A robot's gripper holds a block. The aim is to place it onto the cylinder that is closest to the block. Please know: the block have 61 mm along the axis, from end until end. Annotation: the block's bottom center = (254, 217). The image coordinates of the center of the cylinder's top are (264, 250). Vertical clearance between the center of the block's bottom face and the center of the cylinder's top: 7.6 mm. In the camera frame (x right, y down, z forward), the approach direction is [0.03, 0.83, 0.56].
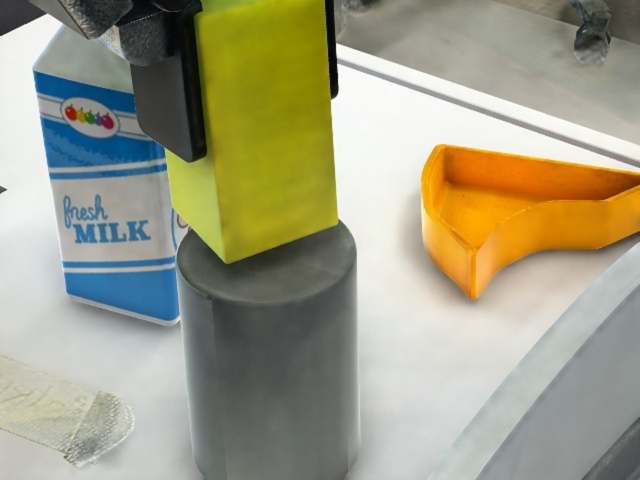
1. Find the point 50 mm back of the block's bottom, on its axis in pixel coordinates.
(235, 23)

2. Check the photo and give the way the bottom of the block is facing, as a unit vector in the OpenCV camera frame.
[0.06, 0.83, 0.55]

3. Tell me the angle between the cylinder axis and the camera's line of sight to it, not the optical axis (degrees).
56 degrees

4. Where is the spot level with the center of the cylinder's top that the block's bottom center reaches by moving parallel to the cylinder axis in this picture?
(256, 243)

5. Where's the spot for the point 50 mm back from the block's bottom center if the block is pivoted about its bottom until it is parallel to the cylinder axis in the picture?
(242, 24)

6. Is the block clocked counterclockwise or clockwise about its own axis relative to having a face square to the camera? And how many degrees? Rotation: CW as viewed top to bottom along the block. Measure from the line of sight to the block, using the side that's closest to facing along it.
counterclockwise, 25 degrees

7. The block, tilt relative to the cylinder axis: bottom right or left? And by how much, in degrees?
right, 2 degrees

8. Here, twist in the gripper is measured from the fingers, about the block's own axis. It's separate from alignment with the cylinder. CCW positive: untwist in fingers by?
+10°

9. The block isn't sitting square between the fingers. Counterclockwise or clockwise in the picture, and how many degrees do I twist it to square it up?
Counterclockwise, 10°

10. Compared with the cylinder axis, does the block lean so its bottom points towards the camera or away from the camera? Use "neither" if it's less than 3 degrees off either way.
neither

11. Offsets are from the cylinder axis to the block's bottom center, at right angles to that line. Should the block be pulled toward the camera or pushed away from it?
pulled

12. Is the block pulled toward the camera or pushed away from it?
pushed

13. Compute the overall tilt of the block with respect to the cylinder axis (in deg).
2 degrees
